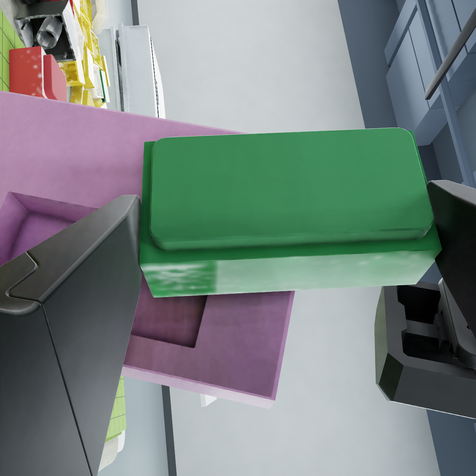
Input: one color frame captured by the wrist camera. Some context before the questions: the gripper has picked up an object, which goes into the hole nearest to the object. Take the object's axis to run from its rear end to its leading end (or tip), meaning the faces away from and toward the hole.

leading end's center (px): [279, 233]
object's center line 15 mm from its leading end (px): [284, 202]
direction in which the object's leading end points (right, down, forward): [0.00, 0.47, 0.89]
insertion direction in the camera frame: [0.02, 0.38, 0.93]
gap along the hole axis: 13 mm
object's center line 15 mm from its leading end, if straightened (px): [283, 207]
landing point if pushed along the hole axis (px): [276, 250]
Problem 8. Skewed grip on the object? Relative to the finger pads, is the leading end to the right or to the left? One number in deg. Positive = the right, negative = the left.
0
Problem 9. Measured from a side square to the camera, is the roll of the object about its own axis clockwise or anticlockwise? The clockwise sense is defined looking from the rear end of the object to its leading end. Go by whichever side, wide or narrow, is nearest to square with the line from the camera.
anticlockwise
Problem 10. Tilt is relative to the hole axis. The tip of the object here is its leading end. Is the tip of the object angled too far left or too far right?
Too far left
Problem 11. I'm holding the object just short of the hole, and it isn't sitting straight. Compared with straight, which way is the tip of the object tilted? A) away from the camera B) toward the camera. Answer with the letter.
B
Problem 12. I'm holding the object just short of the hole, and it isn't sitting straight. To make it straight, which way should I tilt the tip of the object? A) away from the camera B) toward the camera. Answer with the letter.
A
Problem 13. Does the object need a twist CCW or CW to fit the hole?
It needs a 15° twist CW.
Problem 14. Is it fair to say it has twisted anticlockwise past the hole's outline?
Yes
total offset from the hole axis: 51 mm
